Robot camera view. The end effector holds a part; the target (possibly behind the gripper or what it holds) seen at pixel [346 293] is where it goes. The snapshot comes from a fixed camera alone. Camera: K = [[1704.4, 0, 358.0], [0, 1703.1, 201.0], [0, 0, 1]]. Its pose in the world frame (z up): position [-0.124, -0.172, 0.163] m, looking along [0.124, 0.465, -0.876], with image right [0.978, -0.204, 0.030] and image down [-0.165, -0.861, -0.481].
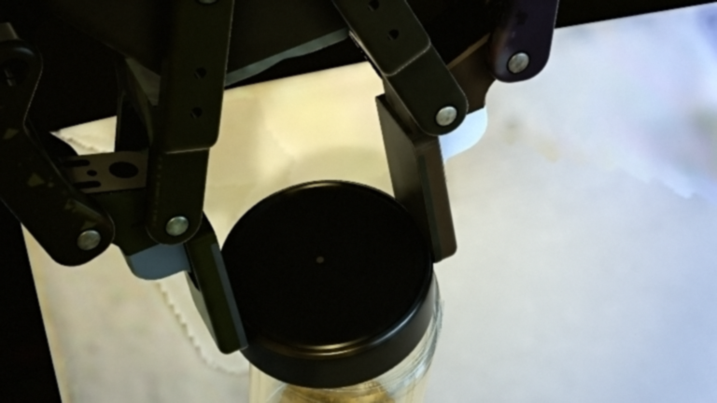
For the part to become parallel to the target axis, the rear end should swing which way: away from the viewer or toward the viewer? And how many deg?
7° toward
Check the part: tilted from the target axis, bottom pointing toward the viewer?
yes
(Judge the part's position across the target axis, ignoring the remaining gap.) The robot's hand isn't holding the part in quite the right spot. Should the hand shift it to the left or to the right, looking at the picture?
It should shift it to the right.
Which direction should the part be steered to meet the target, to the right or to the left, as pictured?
It should be steered to the right.
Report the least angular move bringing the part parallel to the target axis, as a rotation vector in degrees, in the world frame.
[8, 4, 0]
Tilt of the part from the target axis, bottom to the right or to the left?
right
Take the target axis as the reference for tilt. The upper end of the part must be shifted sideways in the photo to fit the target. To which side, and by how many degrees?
Right, 6°
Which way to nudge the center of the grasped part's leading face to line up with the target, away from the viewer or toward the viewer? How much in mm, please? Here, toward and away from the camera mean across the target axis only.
4 mm away
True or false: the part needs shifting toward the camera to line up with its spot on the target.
False
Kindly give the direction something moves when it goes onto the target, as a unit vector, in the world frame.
[0.00, 0.00, -1.00]
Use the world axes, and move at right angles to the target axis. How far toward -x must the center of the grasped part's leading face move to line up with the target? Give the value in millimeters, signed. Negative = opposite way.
-5
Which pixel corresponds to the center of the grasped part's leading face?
(329, 298)
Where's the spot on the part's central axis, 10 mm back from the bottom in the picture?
(325, 274)
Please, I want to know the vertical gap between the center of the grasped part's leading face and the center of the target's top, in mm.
5
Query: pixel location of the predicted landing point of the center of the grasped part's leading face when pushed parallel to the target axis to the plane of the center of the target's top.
(328, 306)
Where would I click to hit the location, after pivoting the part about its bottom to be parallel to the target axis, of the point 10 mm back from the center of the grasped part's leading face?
(329, 279)
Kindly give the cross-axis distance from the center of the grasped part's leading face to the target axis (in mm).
6
